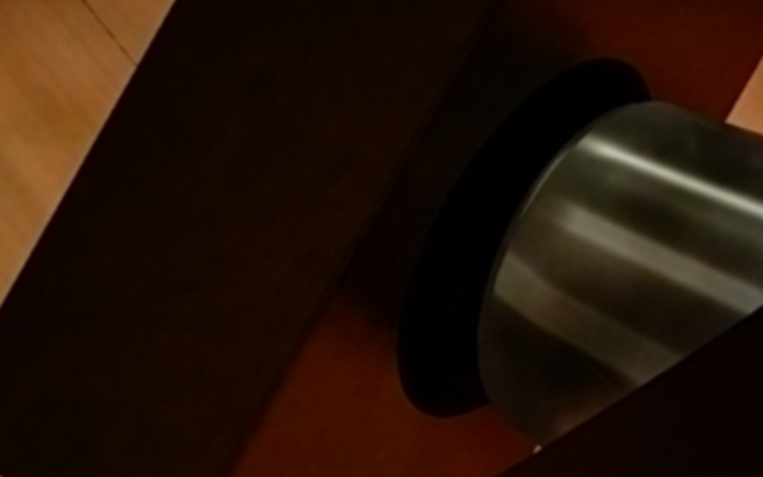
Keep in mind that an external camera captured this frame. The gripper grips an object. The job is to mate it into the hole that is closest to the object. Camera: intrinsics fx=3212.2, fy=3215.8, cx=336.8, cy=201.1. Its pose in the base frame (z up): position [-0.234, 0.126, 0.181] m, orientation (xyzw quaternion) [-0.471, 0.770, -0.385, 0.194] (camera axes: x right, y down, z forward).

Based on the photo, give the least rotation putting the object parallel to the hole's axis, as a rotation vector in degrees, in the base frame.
[2, -6, 0]
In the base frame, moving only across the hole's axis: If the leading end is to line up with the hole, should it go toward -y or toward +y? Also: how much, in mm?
+y, 7 mm
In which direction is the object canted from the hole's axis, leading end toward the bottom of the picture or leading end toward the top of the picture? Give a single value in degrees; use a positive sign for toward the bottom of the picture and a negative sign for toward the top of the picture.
4.0
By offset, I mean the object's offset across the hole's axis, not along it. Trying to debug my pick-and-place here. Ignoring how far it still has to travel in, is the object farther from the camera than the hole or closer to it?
Farther
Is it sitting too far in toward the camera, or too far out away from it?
Too far out away from it
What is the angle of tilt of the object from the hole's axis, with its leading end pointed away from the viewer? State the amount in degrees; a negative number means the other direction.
4.6
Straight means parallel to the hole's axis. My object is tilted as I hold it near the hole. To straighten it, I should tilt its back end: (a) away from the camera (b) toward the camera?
a
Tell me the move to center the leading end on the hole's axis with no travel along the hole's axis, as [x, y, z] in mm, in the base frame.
[-2.4, 6.7, 5.3]
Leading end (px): [582, 261]
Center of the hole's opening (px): [529, 240]
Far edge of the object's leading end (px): [653, 303]
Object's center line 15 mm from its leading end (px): [671, 305]
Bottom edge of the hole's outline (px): [425, 414]
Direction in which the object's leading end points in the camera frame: [-0.74, -0.37, 0.55]
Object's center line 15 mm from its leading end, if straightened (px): [671, 314]
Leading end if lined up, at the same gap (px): [554, 255]
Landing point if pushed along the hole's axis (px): [558, 247]
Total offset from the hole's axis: 9 mm
